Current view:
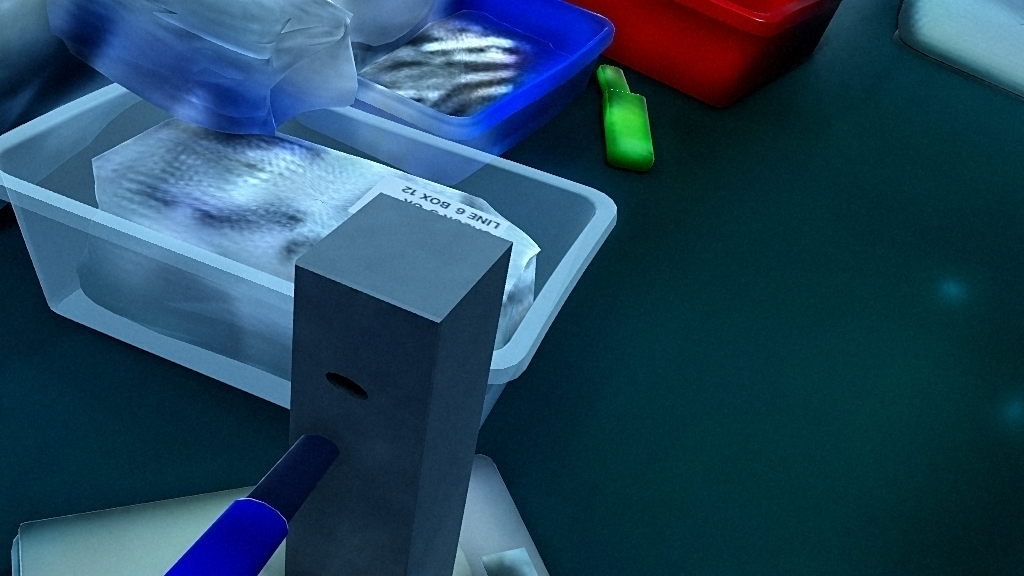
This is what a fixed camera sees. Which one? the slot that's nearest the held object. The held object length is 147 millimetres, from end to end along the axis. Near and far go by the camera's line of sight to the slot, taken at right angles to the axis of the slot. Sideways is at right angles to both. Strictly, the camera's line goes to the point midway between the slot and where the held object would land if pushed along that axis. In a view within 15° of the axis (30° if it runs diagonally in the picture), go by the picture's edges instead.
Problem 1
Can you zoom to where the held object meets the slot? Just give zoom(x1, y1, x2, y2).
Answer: zoom(160, 310, 420, 570)
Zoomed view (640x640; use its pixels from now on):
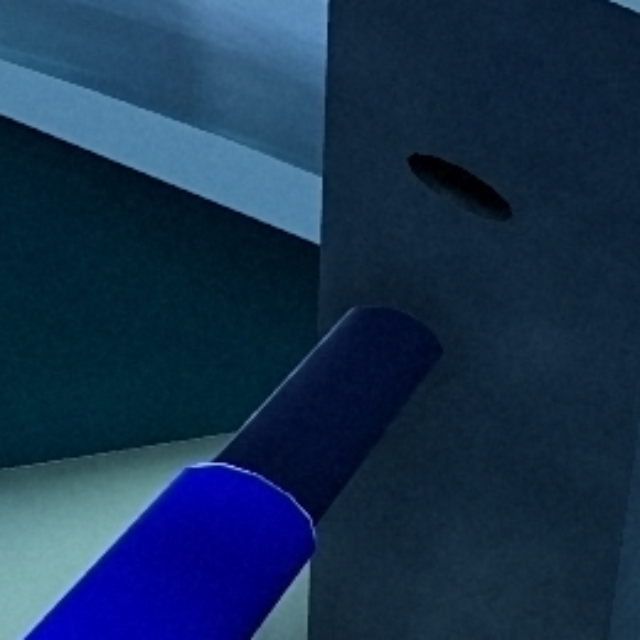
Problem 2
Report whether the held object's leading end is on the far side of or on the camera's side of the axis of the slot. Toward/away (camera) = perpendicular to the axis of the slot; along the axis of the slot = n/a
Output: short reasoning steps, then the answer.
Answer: Leading end at (411, 314), slot at (459, 187)
Gap along the axis ≈ 10.2 mm
Pushed straight in, it lands at (490, 228)
Its miss has a component of 9.1 px away from the camera
Scale that way ≈ 9.39 px/mm
Offset = 9.1 / 9.39 = 1.0 mm
Answer: far side
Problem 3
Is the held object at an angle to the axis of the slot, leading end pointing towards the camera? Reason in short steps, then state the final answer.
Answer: If it were straight, the held object would be seen about 52° from end-on
It's seen about 47° from end-on
Its rear end leans 52 - 47 = 5° towards the camera, so its leading end points away from the camera
Answer: no
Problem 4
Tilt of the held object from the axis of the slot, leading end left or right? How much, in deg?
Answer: left, 2 degrees
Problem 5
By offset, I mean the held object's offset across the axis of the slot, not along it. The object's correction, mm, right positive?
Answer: -3.6 mm
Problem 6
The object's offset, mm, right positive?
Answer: 3.6 mm
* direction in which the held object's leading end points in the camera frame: [0.33, -0.46, 0.83]
